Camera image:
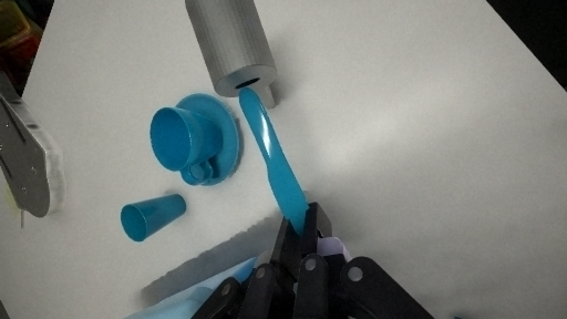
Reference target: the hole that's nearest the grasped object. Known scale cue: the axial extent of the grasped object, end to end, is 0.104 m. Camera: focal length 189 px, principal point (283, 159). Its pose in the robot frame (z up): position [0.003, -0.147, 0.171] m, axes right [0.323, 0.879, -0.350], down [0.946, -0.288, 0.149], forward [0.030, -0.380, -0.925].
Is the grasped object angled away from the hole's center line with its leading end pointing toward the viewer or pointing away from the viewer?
Toward
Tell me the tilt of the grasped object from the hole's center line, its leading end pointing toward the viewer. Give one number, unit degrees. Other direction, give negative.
4
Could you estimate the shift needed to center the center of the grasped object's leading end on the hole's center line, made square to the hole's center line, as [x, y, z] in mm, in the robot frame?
[0.0, 2.6, -1.3]
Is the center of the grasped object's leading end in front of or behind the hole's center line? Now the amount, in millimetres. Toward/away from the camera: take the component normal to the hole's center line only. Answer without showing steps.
0.0 mm
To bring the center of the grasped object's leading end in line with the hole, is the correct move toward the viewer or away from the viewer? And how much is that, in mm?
0.0 mm
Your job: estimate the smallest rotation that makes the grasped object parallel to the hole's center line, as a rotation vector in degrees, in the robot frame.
[0, -6, -3]
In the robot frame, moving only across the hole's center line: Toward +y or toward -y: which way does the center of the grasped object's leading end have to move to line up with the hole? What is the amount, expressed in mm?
2.6 mm +y
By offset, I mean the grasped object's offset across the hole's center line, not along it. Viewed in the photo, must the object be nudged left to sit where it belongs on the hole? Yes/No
No
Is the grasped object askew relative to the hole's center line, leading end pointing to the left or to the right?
Left
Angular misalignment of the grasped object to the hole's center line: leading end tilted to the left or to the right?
Left
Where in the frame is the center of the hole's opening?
(247, 83)
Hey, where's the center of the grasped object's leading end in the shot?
(243, 88)
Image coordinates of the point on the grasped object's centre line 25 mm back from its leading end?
(262, 129)
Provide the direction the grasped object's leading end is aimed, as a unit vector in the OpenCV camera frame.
[-0.40, -0.91, -0.11]
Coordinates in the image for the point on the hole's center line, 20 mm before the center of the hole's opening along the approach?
(259, 117)
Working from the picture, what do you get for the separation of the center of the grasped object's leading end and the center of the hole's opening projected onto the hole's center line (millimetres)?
2.0
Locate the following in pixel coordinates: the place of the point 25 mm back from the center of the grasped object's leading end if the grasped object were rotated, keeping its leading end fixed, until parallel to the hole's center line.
(258, 130)
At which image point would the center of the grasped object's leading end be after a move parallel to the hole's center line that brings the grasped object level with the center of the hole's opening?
(242, 85)
